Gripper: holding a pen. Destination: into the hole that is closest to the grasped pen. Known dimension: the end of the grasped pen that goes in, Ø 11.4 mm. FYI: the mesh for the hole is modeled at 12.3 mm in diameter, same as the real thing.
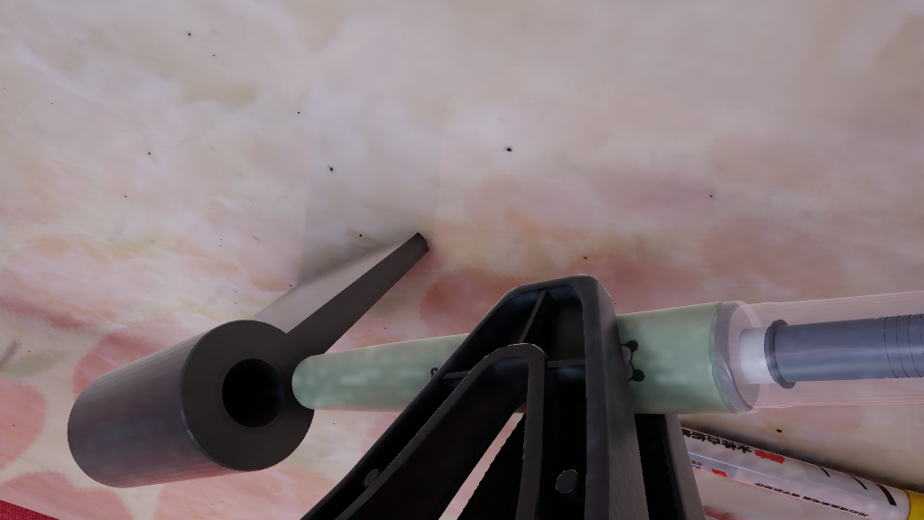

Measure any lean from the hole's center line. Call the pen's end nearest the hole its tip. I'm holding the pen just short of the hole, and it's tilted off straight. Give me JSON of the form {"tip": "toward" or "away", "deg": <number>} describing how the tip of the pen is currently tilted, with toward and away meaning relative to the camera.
{"tip": "away", "deg": 3}
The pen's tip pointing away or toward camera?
away
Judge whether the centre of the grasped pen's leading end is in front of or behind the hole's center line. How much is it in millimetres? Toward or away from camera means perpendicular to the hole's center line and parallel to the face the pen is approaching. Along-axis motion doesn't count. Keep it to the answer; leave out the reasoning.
behind, 9.5 mm
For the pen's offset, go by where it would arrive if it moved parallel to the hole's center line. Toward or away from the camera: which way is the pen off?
Away from the camera
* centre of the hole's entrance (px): (254, 392)
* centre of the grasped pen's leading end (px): (310, 382)
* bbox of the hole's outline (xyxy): [222, 358, 283, 427]
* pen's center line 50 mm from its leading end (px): (517, 370)
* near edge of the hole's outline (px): (222, 400)
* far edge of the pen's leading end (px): (332, 376)
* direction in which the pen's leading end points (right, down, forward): [-0.72, 0.16, 0.68]
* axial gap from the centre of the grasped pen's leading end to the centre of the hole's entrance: 4.0 mm
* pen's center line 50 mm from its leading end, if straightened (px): (519, 327)
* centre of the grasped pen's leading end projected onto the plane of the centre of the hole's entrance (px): (298, 385)
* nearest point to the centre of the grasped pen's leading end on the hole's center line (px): (265, 389)
